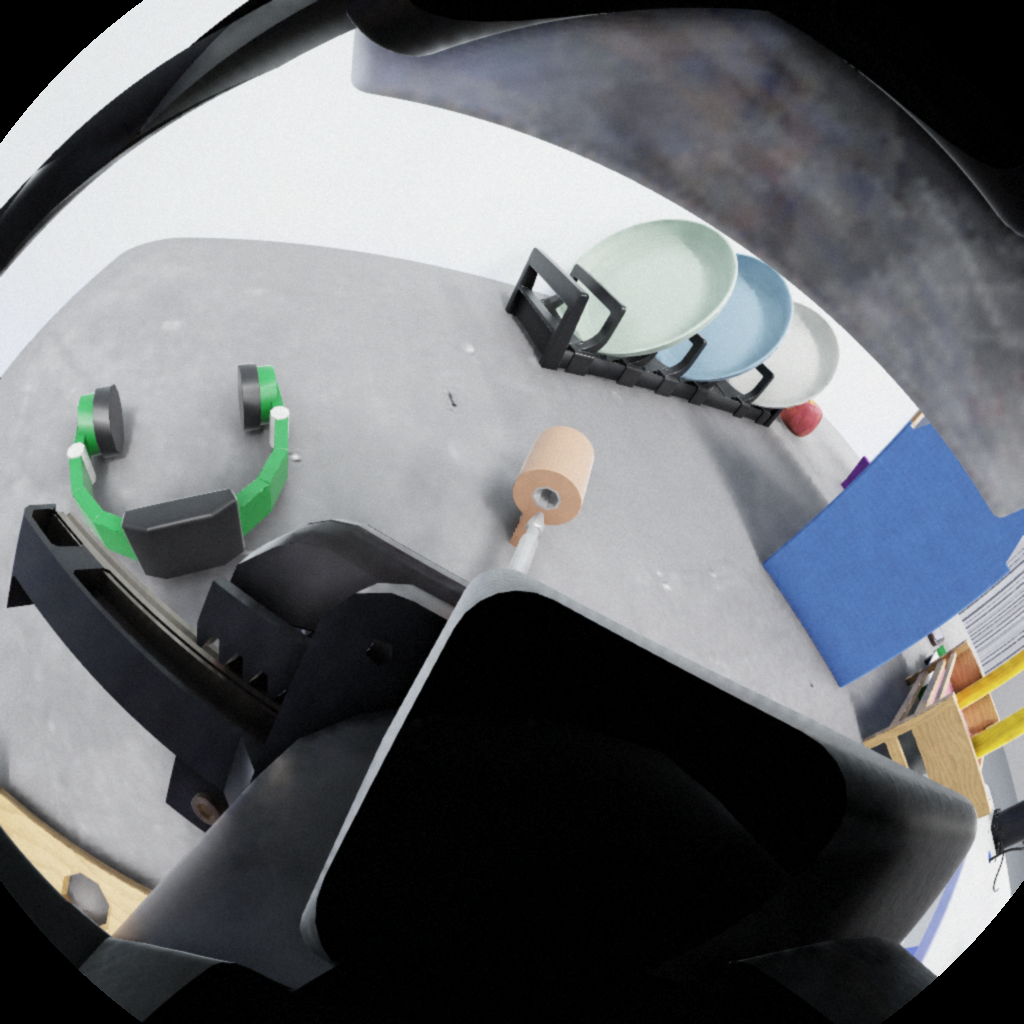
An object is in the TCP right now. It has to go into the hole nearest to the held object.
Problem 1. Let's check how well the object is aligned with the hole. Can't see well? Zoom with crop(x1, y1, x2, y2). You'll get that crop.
crop(490, 450, 600, 560)
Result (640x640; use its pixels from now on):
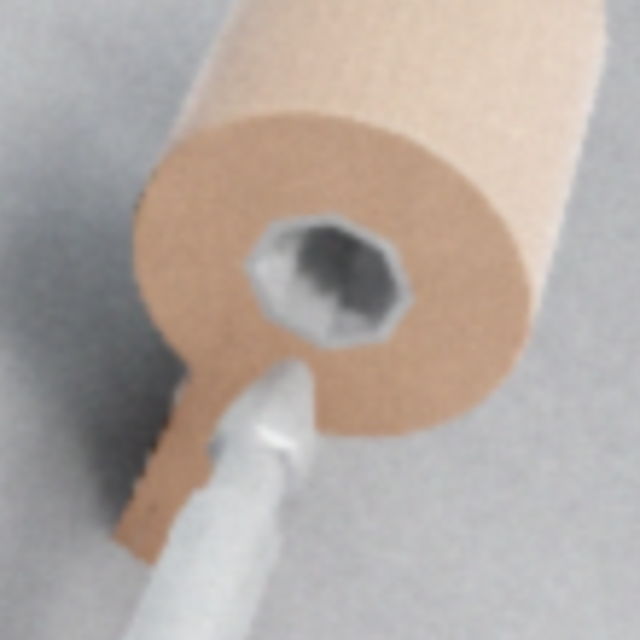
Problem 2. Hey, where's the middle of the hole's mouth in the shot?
(328, 282)
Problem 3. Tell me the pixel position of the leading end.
(293, 369)
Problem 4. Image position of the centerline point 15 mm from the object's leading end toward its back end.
(240, 503)
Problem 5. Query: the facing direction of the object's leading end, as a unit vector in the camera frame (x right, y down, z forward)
[0.30, -0.62, 0.72]
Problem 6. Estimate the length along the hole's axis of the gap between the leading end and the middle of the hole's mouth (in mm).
8
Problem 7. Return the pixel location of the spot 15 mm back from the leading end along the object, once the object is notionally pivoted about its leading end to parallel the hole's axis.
(241, 503)
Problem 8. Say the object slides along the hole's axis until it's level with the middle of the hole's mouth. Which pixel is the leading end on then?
(318, 304)
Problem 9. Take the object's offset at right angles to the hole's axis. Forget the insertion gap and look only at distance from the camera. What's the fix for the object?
Move it toward the camera.
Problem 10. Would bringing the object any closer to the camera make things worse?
No
